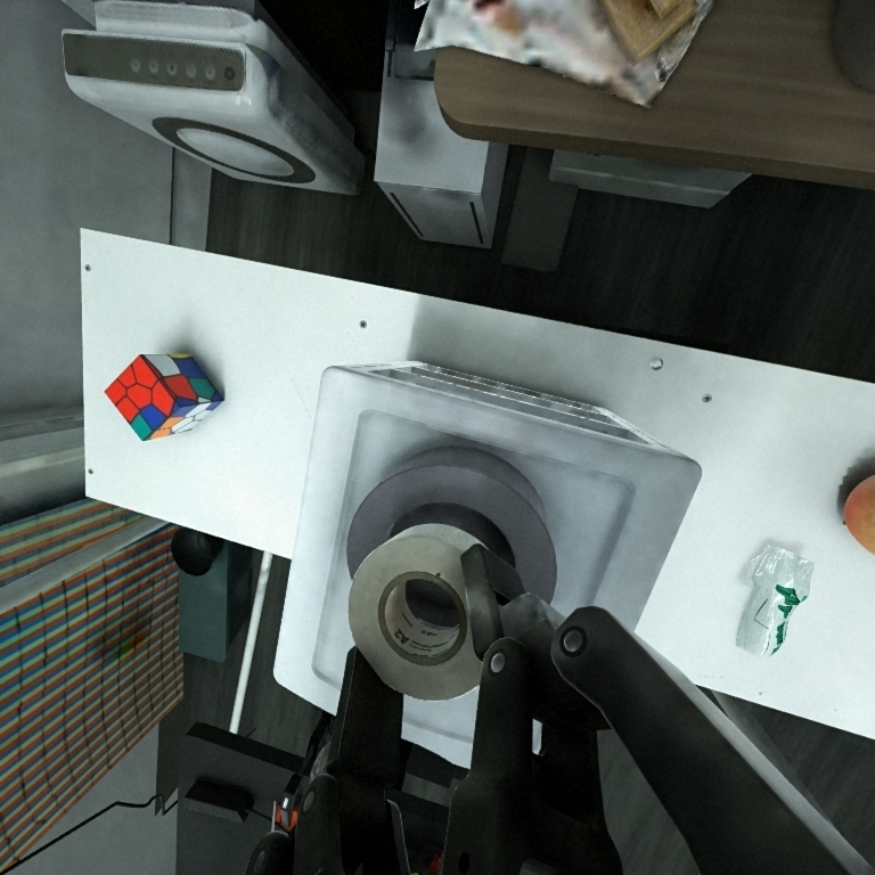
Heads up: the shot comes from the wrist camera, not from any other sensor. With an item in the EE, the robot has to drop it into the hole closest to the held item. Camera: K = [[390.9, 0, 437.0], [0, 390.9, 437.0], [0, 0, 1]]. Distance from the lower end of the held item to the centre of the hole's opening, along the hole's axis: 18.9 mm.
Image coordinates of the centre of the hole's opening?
(446, 566)
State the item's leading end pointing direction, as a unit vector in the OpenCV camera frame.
[0.27, 0.00, 0.96]
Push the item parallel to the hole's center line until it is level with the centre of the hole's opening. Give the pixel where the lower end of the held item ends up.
(445, 568)
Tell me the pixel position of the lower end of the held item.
(437, 595)
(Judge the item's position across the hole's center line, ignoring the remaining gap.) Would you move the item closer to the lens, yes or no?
Yes
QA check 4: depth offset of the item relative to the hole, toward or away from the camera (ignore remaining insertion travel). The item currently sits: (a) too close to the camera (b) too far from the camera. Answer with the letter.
b
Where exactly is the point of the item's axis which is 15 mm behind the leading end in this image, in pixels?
(425, 612)
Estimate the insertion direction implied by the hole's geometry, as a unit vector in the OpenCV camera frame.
[0.19, -0.21, 0.96]
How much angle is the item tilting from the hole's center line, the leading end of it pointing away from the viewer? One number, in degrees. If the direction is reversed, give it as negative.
10
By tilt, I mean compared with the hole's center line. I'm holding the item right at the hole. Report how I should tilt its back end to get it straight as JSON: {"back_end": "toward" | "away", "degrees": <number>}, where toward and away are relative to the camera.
{"back_end": "away", "degrees": 10}
